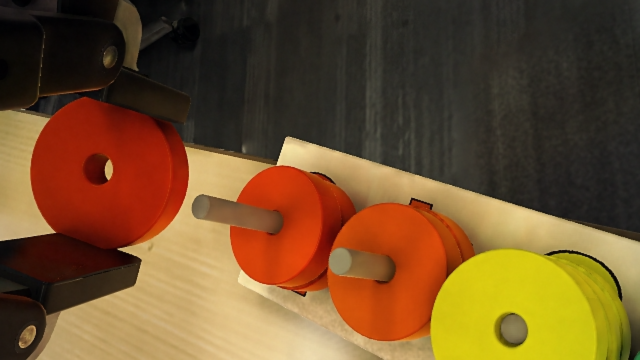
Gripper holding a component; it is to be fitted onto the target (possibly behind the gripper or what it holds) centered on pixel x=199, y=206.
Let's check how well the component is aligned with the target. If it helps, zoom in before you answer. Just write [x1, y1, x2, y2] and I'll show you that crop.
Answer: [0, 30, 260, 290]
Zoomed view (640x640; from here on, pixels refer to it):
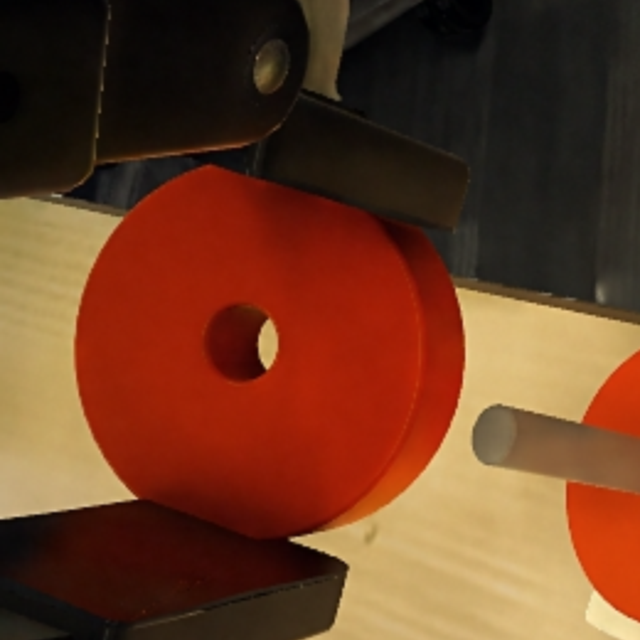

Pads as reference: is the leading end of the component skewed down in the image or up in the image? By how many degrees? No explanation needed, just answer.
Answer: 0 degrees

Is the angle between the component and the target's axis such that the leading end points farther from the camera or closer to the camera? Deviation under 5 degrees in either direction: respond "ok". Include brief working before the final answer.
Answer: If it were straight, the component would be seen about 54° from end-on
It's seen about 28° from end-on
Its rear end leans 54 - 28 = 26° closer to the camera, so its leading end points farther from the camera
Answer: farther

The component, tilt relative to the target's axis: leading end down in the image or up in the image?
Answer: up

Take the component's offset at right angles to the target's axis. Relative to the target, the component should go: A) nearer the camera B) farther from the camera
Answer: A
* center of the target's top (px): (490, 434)
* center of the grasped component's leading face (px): (296, 352)
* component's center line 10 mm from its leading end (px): (245, 350)
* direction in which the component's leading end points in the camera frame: [0.19, 0.00, 0.98]
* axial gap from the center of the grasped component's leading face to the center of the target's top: 20.4 mm
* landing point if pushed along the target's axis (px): (446, 387)
